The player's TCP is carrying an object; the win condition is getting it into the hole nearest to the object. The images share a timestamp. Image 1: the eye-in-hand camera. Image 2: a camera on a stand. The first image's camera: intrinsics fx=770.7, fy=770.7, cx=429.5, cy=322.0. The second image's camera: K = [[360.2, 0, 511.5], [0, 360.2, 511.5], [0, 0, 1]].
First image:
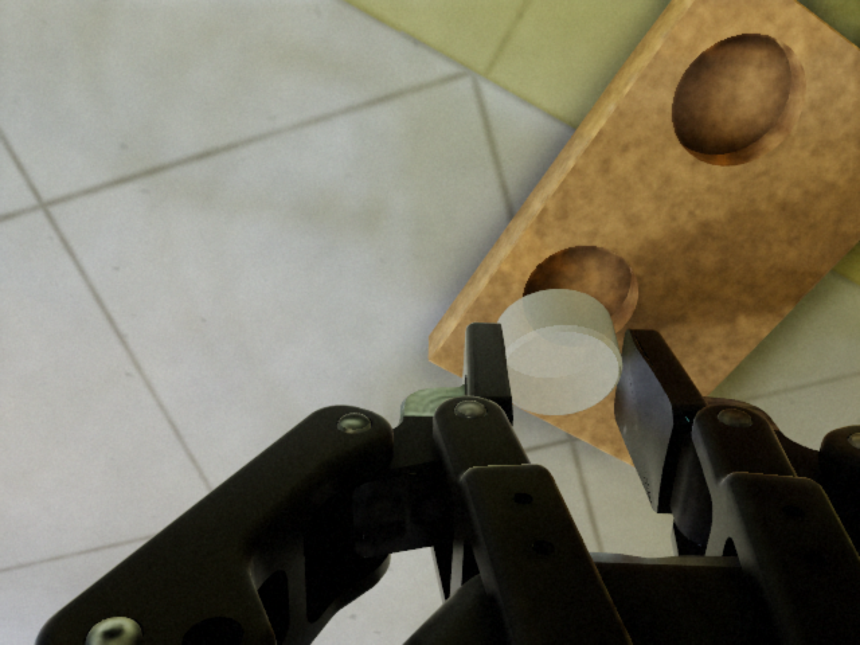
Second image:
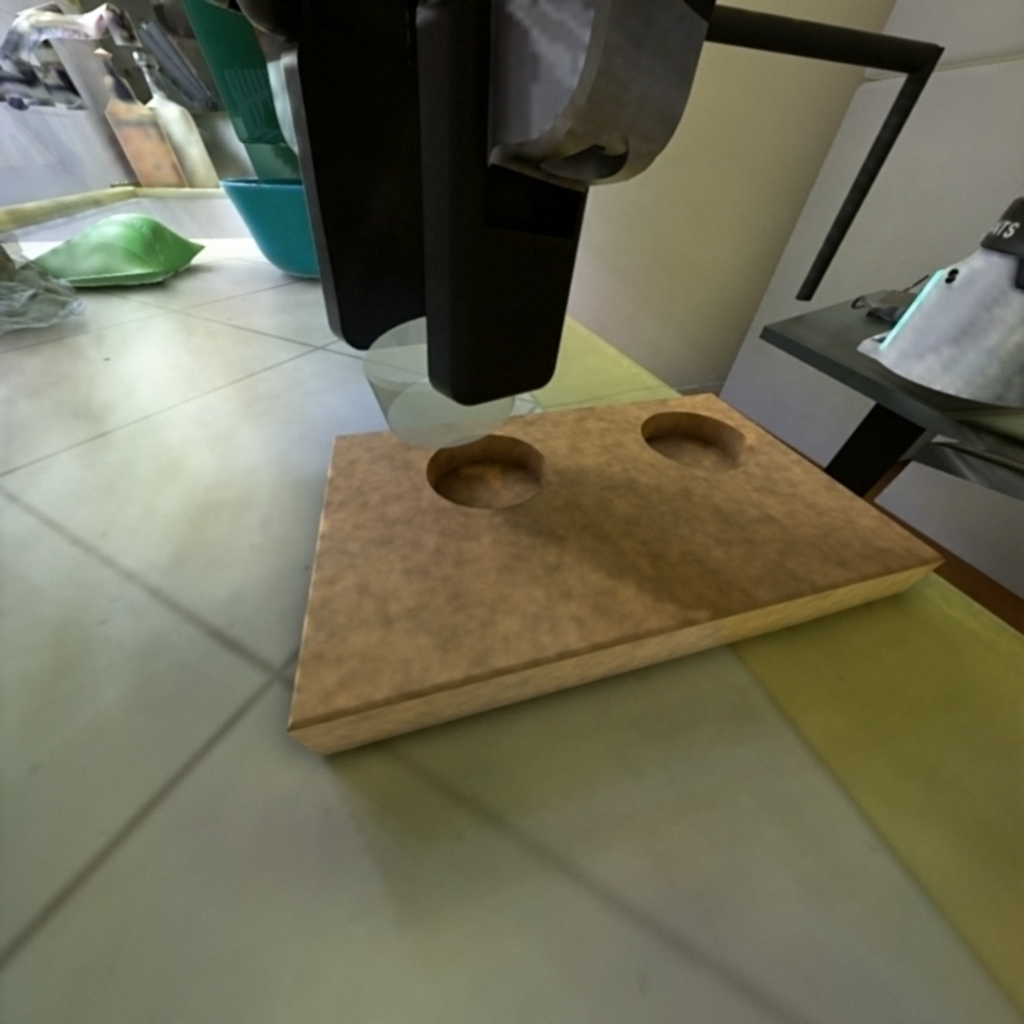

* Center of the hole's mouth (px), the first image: (580, 298)
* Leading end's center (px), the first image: (553, 335)
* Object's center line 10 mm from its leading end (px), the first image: (558, 365)
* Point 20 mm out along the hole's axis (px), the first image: (594, 341)
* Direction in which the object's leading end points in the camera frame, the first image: [0.01, -0.65, 0.76]
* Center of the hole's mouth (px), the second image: (487, 467)
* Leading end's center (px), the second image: (451, 405)
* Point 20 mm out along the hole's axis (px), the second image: (485, 382)
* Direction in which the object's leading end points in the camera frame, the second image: [0.10, 0.62, 0.78]
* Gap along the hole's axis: 13.2 mm
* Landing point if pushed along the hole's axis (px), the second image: (456, 456)
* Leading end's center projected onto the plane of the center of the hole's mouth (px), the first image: (546, 307)
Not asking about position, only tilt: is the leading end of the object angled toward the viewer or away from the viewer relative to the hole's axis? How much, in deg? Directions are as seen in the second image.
Away, 6 degrees
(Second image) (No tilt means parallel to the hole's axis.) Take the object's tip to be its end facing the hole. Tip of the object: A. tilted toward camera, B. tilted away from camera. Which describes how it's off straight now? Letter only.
B
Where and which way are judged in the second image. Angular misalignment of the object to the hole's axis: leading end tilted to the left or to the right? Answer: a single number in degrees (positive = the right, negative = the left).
8
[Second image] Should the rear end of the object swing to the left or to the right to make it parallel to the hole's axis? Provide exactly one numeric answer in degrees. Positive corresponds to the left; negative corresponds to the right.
-8
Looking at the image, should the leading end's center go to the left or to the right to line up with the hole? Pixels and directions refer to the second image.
Right
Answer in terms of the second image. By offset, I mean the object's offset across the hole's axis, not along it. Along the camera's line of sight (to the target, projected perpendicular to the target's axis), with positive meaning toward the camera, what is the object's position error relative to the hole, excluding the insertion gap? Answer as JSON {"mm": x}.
{"mm": -4.6}
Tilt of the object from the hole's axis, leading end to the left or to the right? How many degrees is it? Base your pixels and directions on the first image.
Right, 3 degrees
